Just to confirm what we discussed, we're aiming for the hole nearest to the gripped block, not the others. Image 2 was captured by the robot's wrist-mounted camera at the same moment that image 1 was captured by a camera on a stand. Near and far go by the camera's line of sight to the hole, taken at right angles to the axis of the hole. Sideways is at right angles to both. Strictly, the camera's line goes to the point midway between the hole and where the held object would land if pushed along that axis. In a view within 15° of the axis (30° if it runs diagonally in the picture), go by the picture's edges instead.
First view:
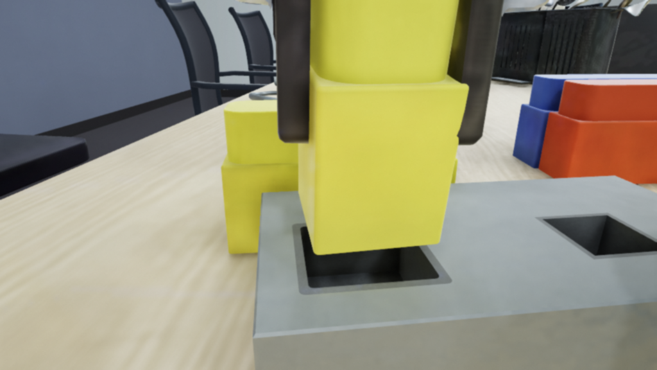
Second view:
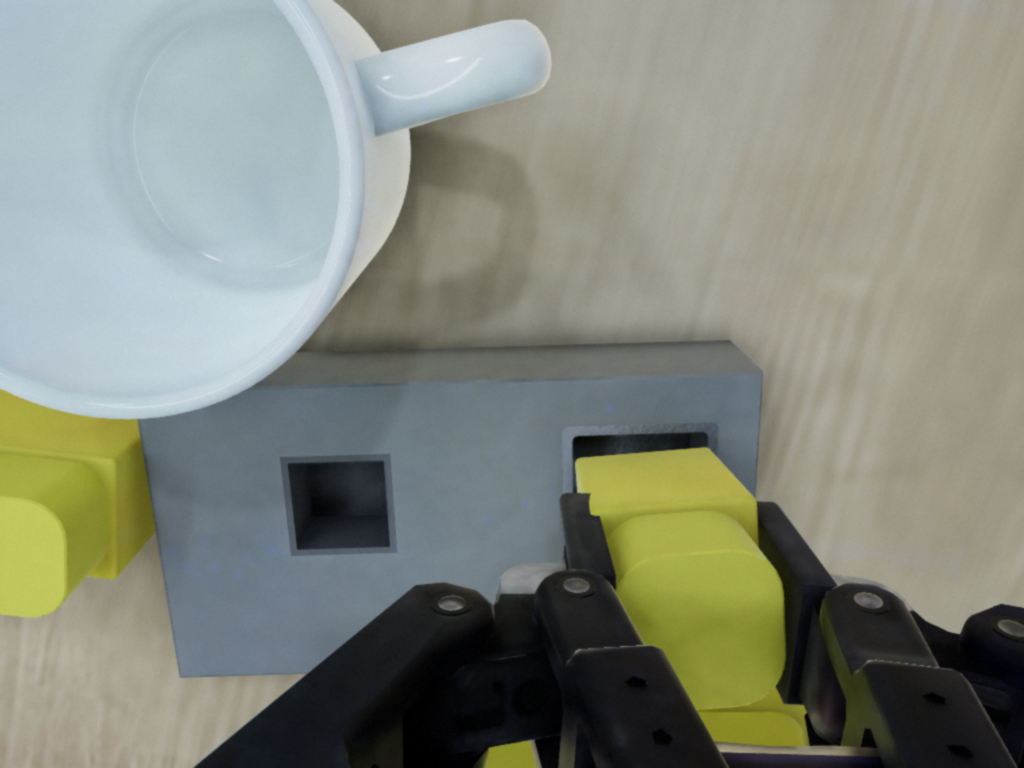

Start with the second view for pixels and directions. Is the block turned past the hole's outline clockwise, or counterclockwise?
counterclockwise

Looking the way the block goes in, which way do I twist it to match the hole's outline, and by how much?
Clockwise, 3°

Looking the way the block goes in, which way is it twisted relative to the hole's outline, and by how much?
Counterclockwise, 3°

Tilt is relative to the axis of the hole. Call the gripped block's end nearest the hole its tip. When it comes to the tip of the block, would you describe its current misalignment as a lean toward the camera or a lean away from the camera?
Away

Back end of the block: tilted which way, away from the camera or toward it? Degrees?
Toward the camera, 7°

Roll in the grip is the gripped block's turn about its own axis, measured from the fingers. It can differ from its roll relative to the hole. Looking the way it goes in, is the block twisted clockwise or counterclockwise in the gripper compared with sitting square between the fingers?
It's twisted counterclockwise in the gripper.

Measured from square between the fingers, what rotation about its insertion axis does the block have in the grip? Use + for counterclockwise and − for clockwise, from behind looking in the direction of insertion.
7°

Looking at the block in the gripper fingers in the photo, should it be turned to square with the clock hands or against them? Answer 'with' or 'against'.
with
